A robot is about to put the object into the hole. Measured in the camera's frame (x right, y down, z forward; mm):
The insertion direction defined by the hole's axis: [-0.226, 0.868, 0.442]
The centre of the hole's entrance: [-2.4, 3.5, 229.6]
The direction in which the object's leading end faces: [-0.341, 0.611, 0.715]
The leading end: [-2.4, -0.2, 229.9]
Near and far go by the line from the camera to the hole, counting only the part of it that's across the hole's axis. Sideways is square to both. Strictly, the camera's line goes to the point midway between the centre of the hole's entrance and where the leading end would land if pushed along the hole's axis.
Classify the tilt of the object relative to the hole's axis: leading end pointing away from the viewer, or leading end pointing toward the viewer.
Away
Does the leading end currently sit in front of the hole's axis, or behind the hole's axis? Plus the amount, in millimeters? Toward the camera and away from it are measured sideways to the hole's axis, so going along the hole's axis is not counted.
Behind, 1.8 mm
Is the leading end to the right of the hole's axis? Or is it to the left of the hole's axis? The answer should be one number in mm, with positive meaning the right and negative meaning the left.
-0.9
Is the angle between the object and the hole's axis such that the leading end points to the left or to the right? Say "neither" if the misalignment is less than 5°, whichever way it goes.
Left
